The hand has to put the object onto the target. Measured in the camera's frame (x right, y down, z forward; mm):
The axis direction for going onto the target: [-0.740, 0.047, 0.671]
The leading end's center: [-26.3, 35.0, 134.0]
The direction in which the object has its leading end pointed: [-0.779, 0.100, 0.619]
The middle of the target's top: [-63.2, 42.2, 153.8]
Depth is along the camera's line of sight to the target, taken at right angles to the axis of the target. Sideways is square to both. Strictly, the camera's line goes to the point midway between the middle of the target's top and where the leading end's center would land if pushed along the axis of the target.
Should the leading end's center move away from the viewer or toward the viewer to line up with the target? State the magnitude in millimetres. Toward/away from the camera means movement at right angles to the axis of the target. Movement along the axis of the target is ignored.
Toward, 7.2 mm

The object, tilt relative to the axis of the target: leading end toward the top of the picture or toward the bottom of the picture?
Down

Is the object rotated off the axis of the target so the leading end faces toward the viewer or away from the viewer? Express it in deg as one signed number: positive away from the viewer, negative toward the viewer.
-2.2

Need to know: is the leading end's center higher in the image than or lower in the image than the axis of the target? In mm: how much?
Higher, 8.8 mm
